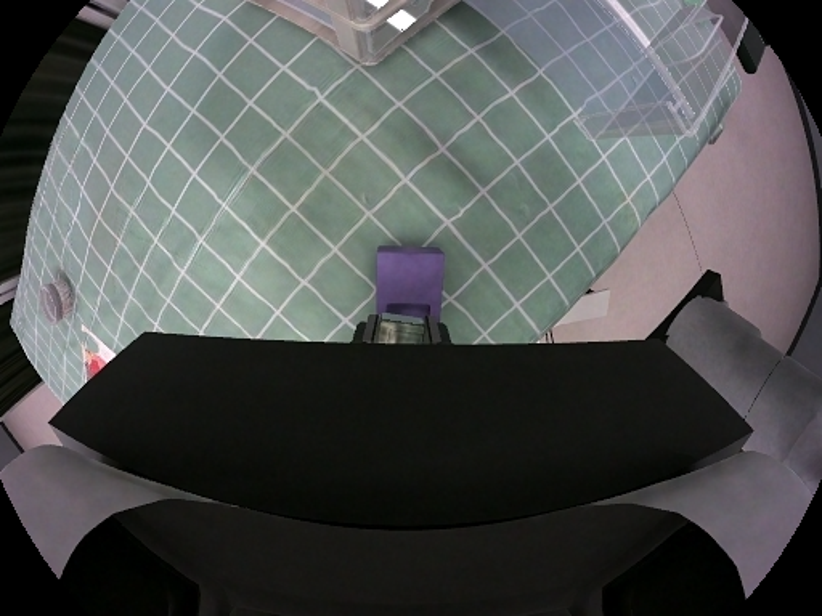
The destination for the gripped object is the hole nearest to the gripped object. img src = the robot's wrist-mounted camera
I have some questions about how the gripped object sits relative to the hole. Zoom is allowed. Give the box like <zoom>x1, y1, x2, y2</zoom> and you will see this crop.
<zoom>330, 240, 500, 410</zoom>
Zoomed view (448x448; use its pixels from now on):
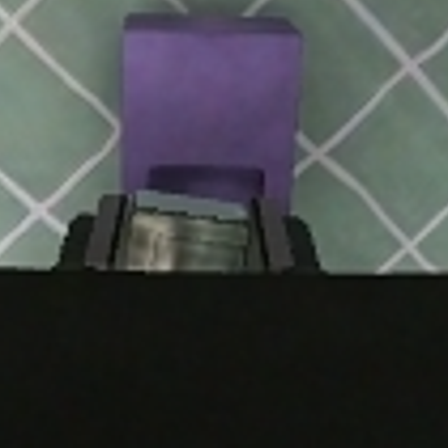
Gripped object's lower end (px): (182, 234)
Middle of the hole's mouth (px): (204, 206)
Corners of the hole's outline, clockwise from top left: (147, 165), (265, 167), (259, 244), (146, 243)
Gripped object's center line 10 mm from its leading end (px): (184, 245)
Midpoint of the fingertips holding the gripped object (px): (189, 240)
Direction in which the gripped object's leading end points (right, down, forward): [-0.07, -0.24, 0.97]
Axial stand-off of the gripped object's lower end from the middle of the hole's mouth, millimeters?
Can't tell exactly from this far: probably 0 to 24 mm. A closer look would settle it.
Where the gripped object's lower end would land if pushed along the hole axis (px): (181, 217)
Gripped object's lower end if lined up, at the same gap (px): (207, 222)
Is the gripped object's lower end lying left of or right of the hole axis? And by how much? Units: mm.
6.9 mm left
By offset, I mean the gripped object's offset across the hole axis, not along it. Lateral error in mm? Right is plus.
-6.9 mm
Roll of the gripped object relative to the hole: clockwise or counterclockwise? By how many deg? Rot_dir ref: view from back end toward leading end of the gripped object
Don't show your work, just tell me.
8° clockwise
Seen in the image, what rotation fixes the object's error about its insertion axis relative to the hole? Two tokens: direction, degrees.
anticlockwise 8
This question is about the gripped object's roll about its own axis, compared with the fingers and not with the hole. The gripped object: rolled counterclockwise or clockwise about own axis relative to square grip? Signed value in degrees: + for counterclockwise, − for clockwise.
-8
